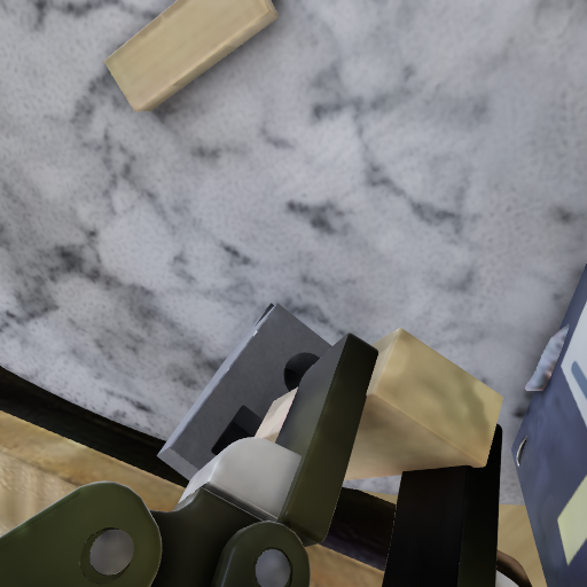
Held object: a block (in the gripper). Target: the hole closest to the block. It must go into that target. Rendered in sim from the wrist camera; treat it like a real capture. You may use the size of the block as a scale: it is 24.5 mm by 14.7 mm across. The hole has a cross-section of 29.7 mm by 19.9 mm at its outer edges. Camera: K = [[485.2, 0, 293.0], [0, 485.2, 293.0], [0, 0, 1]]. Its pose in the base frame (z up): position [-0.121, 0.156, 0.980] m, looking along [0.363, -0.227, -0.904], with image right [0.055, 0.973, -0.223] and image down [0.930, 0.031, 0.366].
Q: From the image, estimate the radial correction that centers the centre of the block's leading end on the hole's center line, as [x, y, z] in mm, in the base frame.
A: [-0.3, -2.2, 1.8]
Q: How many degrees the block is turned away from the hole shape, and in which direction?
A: 5° counterclockwise
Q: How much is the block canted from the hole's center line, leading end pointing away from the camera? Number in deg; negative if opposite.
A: 1
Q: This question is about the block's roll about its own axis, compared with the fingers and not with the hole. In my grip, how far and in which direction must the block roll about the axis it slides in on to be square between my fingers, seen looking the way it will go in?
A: 2° counterclockwise
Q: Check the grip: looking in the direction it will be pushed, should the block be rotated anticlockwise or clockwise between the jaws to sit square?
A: It should be rotated anticlockwise between the jaws.
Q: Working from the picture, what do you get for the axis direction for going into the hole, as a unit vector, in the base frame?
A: [0.64, -0.54, -0.55]
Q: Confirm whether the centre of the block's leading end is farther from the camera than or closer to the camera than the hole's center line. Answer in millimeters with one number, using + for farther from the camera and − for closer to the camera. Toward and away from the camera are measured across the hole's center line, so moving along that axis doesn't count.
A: 2.9
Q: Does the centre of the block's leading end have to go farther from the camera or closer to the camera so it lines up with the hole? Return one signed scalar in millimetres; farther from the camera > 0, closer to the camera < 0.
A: -2.9
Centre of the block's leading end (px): [295, 441]
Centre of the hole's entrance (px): [260, 452]
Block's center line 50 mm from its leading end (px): [375, 416]
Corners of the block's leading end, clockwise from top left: [273, 400], [337, 440], [318, 484], [251, 442]
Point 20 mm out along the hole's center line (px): [279, 446]
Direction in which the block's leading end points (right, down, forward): [-0.35, 0.37, 0.86]
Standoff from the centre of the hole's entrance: 27.1 mm
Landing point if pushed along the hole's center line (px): [267, 450]
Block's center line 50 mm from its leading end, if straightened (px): [378, 415]
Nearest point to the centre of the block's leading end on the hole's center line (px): [287, 443]
